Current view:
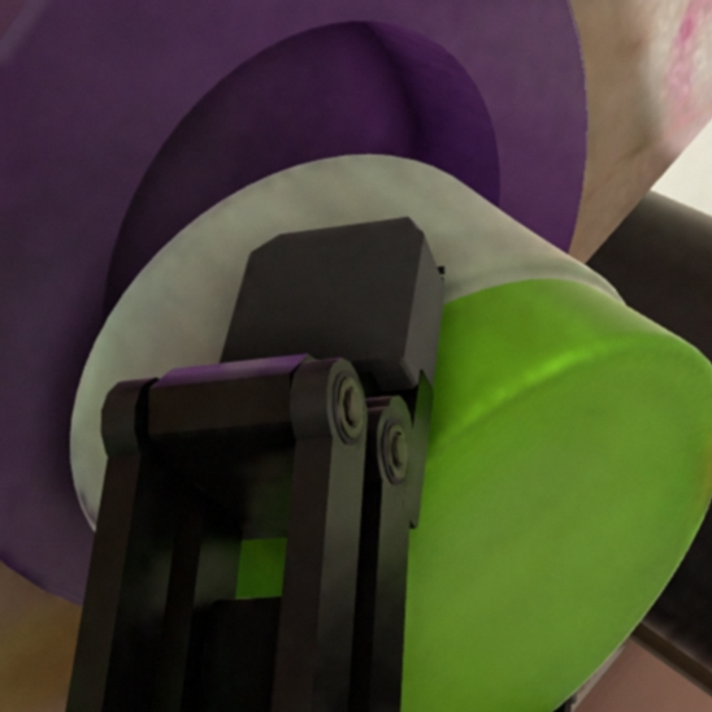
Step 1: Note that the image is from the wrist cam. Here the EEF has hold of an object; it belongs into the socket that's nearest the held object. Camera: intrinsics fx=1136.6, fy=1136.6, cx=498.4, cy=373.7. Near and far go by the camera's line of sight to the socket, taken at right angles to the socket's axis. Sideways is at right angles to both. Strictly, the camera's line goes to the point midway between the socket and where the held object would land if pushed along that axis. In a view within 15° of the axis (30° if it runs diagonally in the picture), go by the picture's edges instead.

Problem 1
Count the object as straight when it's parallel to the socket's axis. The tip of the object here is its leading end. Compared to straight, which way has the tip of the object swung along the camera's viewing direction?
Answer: Away from the camera
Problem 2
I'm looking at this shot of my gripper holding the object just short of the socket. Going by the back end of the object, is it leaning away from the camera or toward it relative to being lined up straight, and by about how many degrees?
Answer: Toward the camera, 2°
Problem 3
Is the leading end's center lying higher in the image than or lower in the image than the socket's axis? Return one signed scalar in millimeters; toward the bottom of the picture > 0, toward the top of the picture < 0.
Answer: +14
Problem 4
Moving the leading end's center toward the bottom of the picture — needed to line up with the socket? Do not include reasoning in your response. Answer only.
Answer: no
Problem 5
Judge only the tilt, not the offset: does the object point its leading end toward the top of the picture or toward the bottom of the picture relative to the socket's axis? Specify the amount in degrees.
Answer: 8° up
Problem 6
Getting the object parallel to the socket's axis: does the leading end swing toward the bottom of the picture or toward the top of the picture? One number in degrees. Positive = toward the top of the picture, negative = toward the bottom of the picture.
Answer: -8
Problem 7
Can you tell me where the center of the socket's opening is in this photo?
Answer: (328, 271)
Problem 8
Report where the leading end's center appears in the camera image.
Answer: (299, 370)
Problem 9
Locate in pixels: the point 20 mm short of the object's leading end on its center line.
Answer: (381, 453)
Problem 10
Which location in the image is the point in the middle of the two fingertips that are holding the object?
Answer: (453, 436)
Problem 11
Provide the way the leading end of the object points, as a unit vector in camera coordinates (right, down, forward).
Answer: [-0.62, -0.53, 0.58]
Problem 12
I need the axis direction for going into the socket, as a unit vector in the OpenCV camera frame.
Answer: [-0.72, -0.43, 0.55]
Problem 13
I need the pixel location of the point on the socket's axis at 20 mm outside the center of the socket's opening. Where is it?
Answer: (426, 329)
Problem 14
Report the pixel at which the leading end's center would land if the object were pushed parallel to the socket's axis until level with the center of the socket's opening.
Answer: (276, 355)
